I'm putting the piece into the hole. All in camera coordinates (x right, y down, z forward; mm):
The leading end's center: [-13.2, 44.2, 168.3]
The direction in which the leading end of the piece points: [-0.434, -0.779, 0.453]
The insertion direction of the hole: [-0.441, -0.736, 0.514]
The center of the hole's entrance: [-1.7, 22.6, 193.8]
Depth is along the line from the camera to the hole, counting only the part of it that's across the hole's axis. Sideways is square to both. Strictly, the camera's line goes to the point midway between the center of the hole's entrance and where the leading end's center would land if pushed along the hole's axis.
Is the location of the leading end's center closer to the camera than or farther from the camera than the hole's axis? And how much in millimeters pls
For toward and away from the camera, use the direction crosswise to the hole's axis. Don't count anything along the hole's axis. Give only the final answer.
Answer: closer, 12.3 mm

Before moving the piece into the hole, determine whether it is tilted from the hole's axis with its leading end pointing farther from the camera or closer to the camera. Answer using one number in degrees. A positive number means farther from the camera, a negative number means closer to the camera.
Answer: -4

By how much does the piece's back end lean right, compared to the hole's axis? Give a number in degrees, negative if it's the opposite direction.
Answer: -1

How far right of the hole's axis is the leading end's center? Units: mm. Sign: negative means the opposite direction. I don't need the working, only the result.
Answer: -22.8
